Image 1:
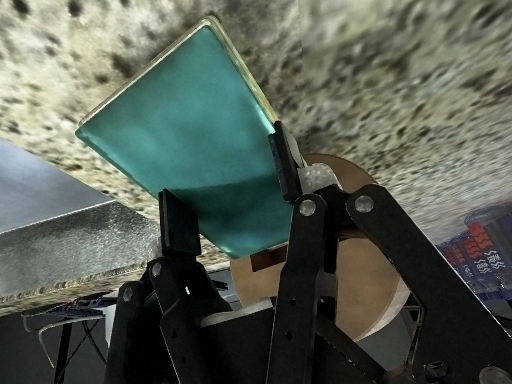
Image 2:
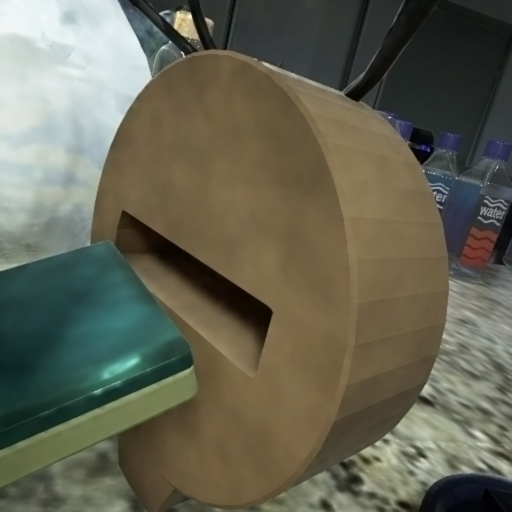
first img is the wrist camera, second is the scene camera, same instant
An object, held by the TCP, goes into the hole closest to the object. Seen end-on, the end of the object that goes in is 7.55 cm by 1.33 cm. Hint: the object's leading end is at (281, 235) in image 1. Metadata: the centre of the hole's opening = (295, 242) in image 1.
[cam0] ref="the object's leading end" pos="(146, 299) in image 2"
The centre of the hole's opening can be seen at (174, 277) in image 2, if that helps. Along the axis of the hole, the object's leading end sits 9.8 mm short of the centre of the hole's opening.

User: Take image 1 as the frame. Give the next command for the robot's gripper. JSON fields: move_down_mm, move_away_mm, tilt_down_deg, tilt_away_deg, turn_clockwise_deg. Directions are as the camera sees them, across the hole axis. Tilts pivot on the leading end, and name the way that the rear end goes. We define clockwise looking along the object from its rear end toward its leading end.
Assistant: {"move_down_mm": 2.6, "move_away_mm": -5.0, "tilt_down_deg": 24, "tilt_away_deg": -2, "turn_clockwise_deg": 3}
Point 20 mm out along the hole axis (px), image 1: (277, 239)
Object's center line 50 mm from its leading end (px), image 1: (236, 188)
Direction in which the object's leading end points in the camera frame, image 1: [0.54, 0.61, 0.57]
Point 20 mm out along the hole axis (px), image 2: (109, 281)
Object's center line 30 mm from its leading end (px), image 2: (31, 340)
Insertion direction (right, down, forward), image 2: [0.74, -0.01, 0.68]
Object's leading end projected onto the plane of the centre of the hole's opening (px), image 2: (177, 296)
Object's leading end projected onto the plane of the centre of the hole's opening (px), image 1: (289, 237)

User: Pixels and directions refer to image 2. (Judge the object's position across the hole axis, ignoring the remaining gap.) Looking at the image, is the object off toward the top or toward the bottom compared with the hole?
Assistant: It's off toward the bottom of the image.

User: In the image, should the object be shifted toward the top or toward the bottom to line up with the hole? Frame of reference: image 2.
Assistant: Toward the top
